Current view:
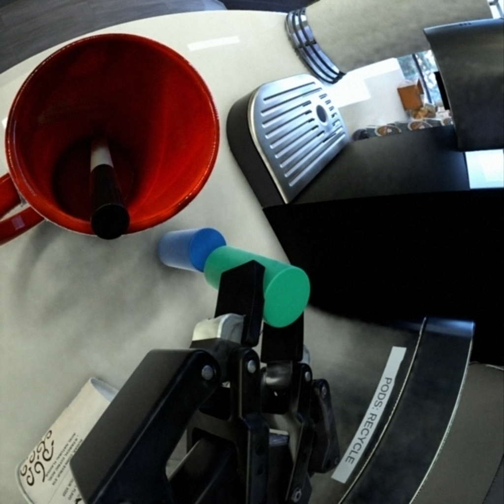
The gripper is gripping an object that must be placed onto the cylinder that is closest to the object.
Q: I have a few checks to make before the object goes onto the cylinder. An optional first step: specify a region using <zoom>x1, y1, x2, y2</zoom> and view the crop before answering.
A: <zoom>130, 160, 320, 350</zoom>
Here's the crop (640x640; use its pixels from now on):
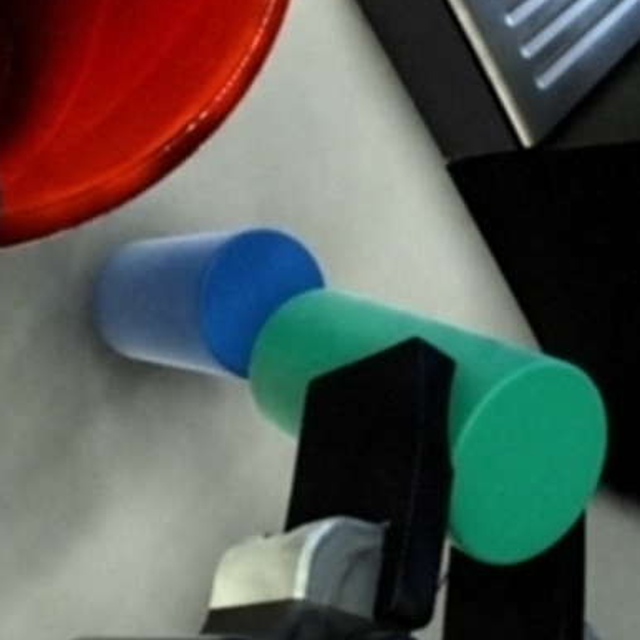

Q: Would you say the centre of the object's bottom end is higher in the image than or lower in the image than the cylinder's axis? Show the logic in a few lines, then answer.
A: Leading end at [318, 364], cylinder at [267, 305]
Gap along the axis ≈ 9.5 mm
Pushed straight on, it lands at [291, 360]
Its miss has a component of 53.3 px down in the image
Scale that way ≈ 5.15 px/mm
Offset = 53.3 / 5.15 = 10.3 mm
So: lower

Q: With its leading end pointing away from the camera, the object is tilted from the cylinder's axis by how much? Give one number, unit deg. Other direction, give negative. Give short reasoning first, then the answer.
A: Leading end at [318, 364]
50 mm back along its center line: [492, 448]
If it were straight, that would be at [521, 391]
The difference has a component of 19.3 px toward the camera
At about 4.68 px/mm, that's 19.3 / 4.68 = 4.1 mm
Its tail end leans asin(4.1 / 50) = 5° that way, so its leading end points away from the camera
So: 5

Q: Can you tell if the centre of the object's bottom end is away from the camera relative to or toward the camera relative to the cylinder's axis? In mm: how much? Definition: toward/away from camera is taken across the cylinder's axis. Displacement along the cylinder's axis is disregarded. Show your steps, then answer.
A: Leading end at [318, 364], cylinder at [267, 305]
Gap along the axis ≈ 9.5 mm
Pushed straight on, it lands at [291, 360]
Its miss has a component of 28.8 px away from the camera
Scale that way ≈ 4.32 px/mm
Offset = 28.8 / 4.32 = 6.7 mm
So: away, 6.7 mm

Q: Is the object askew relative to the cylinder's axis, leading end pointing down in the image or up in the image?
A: up

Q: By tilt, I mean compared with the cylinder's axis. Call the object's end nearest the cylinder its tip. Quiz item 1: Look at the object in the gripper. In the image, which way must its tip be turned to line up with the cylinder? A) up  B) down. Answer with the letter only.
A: B
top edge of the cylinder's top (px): [274, 228]
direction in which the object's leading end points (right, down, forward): [-0.57, -0.18, 0.80]
